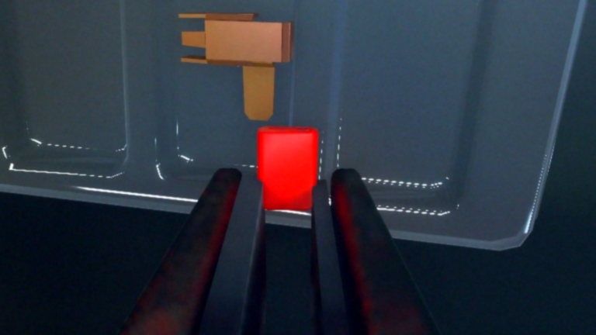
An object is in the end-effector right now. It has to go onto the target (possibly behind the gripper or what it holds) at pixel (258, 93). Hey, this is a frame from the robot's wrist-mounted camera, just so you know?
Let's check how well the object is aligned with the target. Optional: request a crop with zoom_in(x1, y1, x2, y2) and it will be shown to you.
zoom_in(150, 0, 460, 310)
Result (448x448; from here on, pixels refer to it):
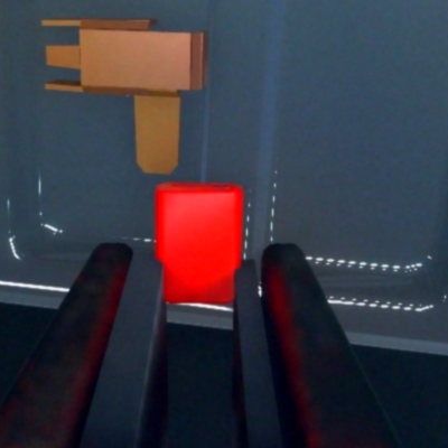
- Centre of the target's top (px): [156, 135]
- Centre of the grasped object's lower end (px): [198, 236]
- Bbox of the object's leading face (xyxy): [157, 179, 241, 290]
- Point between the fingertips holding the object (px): [198, 348]
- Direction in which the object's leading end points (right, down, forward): [0.00, -0.30, 0.95]
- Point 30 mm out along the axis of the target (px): [58, 228]
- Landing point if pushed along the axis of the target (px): [204, 224]
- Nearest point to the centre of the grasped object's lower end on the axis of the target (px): [147, 143]

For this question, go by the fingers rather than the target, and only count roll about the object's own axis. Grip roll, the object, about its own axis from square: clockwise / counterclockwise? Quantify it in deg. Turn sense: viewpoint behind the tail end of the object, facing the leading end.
1 degree clockwise

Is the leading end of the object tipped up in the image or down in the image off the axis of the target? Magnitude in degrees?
2 degrees down

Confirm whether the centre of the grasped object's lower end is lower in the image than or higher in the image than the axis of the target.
Lower

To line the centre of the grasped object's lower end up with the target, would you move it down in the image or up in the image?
Up

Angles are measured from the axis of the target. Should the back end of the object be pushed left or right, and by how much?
Left, 8°

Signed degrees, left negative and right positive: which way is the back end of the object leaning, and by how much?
+8°
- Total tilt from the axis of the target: 8 degrees
